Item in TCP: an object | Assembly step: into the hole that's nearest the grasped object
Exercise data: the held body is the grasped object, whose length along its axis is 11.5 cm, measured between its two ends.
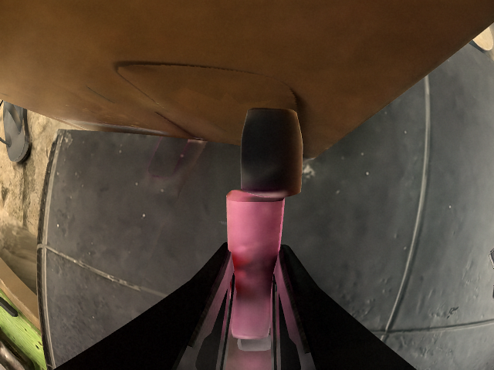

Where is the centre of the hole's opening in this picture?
(255, 342)

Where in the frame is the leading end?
(250, 331)

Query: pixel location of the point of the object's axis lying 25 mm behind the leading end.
(251, 305)

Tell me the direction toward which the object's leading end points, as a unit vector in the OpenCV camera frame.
[-0.01, 0.91, 0.41]

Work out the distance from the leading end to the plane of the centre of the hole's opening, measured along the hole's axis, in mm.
18 mm

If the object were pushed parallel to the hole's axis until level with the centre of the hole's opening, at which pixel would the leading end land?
(251, 345)

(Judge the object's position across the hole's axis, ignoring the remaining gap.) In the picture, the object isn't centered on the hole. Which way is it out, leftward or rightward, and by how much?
Leftward, 2 mm

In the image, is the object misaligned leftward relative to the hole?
Yes

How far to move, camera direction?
2 mm away from the camera.

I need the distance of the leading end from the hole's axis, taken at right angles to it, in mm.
3 mm
